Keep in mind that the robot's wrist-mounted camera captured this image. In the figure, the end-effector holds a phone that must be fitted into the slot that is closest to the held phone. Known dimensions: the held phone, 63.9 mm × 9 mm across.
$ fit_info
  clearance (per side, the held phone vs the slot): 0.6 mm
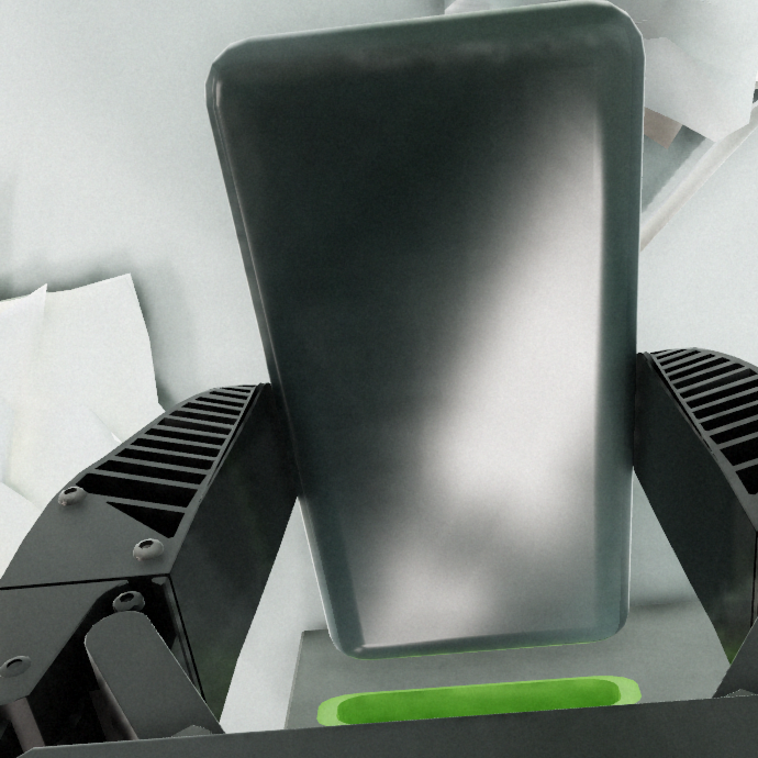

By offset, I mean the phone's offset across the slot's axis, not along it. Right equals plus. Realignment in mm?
-2 mm
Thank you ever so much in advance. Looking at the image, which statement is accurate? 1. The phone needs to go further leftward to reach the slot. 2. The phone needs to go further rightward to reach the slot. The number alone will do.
1
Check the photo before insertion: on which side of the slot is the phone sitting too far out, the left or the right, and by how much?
The right, 2 mm
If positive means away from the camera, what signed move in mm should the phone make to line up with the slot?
+2 mm
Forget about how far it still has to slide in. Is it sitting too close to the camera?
Yes
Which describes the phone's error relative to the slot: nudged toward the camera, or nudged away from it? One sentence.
It's nudged toward the camera.
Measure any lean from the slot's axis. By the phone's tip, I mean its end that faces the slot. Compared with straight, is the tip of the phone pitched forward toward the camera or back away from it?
The tip is pitched back away from the camera.
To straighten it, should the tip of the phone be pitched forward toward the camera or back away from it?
The tip should be pitched forward toward the camera.
